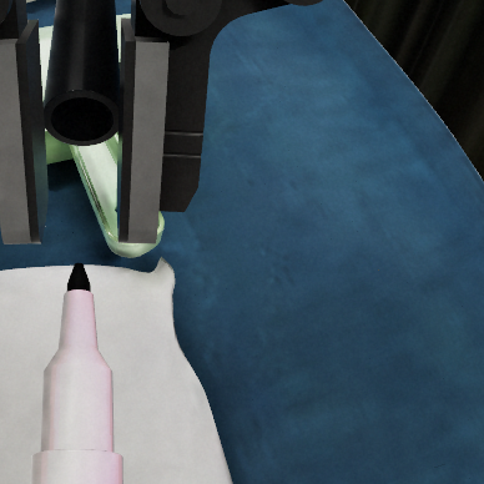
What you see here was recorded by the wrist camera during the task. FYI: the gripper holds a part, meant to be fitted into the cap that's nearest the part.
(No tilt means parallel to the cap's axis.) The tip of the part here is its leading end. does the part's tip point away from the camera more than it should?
no
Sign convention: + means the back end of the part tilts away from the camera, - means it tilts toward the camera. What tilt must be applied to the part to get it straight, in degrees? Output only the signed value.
-7
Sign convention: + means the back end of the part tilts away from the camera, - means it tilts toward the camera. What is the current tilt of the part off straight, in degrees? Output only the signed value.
+7
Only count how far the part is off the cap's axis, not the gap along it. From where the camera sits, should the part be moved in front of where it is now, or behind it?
in front
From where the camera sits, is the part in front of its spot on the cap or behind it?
behind
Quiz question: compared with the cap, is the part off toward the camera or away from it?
Away from it
